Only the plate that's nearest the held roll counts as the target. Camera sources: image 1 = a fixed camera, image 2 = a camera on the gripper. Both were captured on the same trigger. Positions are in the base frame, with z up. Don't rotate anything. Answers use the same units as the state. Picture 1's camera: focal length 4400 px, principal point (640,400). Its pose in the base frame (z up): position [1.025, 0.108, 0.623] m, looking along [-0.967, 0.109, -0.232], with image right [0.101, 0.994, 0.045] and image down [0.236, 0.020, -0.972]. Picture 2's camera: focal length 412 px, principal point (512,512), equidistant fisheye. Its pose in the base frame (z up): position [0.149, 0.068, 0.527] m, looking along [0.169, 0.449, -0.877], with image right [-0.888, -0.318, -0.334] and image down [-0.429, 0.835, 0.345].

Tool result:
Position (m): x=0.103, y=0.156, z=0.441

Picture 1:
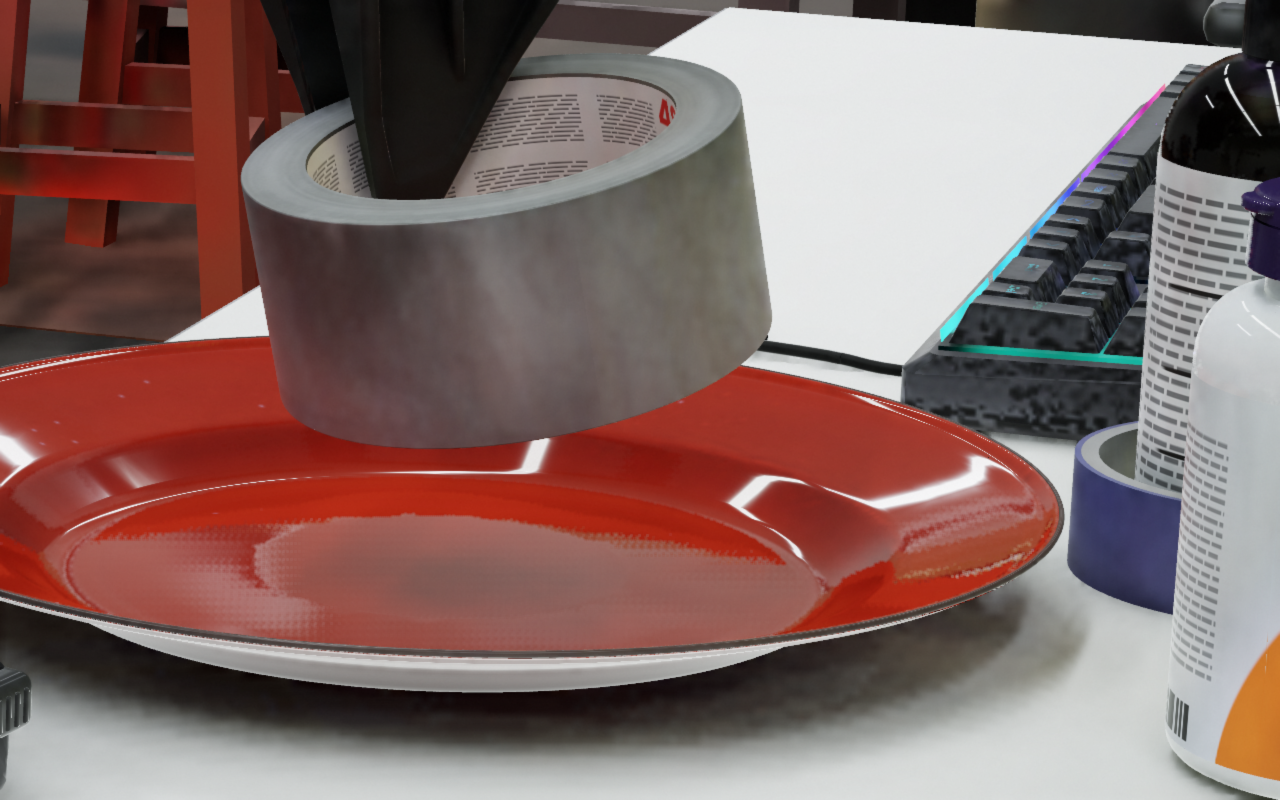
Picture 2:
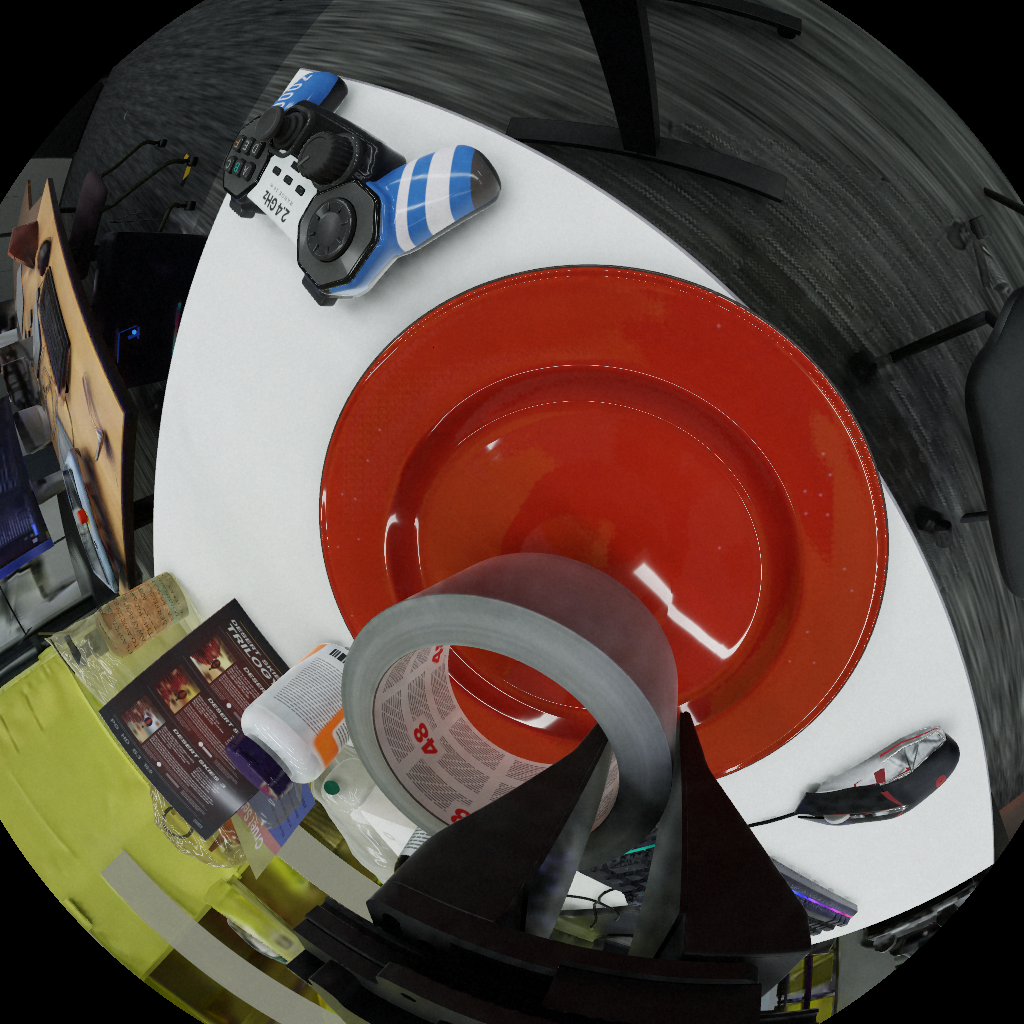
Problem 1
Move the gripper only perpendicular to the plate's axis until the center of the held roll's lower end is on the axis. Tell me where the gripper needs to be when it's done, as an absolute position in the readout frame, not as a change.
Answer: x=0.103, y=0.140, z=0.441
